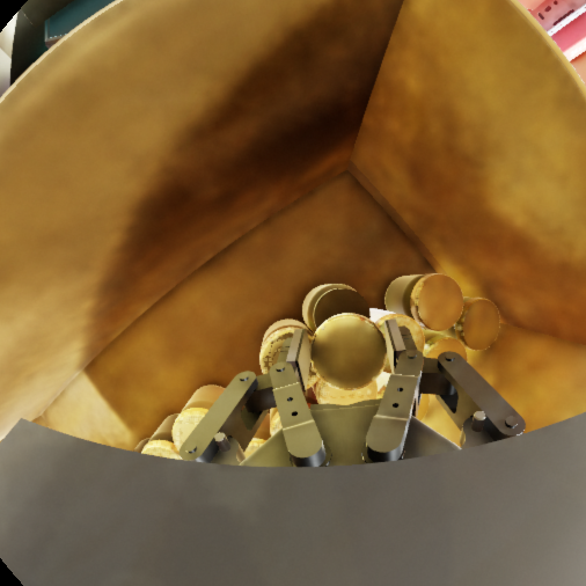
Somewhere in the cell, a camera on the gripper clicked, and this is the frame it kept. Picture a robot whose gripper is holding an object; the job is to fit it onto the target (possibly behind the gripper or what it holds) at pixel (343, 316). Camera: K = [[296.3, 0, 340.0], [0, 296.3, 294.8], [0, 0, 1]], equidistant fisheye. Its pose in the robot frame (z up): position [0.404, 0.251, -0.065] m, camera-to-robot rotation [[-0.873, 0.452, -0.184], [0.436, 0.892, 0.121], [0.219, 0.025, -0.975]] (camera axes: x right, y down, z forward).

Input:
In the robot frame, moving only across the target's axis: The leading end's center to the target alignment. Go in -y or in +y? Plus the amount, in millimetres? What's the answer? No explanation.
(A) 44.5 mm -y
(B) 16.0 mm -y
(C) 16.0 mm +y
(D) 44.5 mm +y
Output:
B

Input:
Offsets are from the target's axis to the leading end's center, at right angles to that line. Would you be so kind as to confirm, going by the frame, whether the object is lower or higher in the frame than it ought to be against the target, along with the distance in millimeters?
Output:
Lower, 20.0 mm

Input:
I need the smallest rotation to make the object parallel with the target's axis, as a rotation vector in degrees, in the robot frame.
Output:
[-11, -12, 0]

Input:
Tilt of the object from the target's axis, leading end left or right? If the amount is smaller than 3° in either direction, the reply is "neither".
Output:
right

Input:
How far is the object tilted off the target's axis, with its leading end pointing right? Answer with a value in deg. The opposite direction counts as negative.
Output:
15.9

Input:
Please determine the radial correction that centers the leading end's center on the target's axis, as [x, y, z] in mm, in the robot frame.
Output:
[-12.7, -16.0, 0.0]

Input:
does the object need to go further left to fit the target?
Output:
no

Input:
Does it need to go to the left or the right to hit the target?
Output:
right

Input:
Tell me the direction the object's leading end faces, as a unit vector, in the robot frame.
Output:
[-0.21, 0.19, -0.96]

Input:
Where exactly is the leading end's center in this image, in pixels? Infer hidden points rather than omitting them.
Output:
(348, 351)

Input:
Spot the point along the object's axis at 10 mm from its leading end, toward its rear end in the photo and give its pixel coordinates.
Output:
(348, 353)

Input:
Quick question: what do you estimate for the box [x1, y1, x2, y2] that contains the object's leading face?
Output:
[310, 313, 386, 387]

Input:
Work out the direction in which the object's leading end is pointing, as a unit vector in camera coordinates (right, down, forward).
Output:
[0.06, 0.05, 1.00]

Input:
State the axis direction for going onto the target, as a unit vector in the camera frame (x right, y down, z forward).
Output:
[-0.22, -0.03, 0.98]

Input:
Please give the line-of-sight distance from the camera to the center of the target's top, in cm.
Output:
22.7 cm

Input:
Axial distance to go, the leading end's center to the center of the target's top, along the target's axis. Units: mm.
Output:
Can't tell exactly when looking along the axis: probably 20 to 44 mm. A side view would settle it.

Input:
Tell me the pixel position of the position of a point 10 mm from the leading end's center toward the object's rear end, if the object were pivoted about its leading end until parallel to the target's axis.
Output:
(352, 354)

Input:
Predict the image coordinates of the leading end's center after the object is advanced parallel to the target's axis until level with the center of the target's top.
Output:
(338, 342)
